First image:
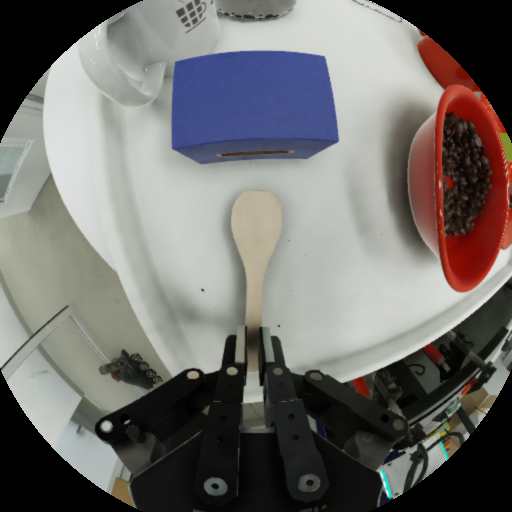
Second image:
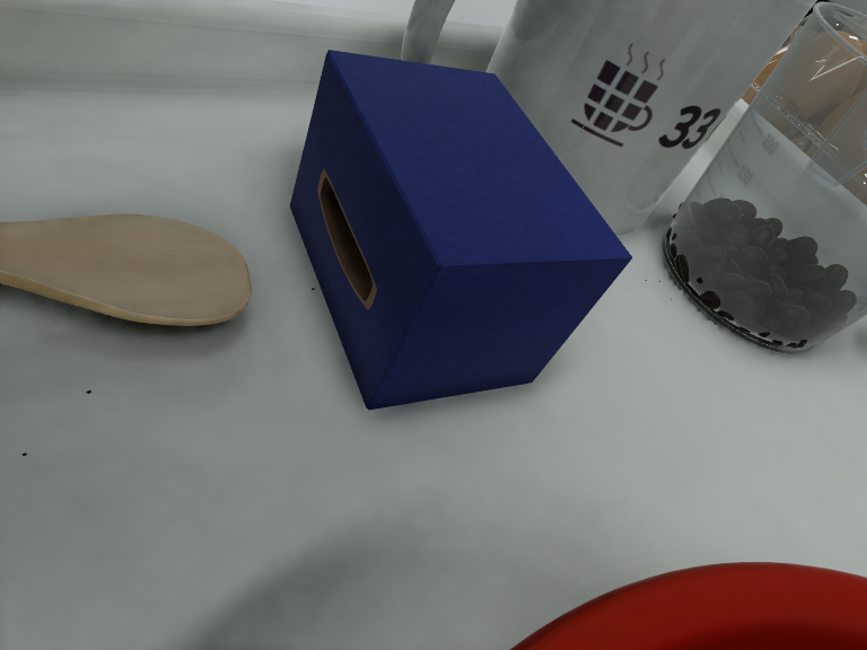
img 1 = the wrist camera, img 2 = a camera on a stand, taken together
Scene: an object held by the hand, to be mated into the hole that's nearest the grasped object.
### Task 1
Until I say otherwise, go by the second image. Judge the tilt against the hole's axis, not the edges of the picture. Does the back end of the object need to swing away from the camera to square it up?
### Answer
Yes
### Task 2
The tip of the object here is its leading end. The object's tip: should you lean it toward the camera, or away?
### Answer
toward
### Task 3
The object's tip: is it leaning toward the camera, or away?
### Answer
away
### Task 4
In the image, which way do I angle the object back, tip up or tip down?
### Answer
Tip up
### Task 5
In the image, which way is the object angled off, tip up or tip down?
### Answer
Tip down
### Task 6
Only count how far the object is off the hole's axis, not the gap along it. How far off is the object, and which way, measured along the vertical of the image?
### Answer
8 mm toward the bottom
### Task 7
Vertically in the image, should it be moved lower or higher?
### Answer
Higher
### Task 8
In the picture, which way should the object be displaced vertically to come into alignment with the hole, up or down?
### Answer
Up
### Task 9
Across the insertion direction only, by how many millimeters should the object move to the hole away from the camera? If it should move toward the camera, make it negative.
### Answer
-8 mm
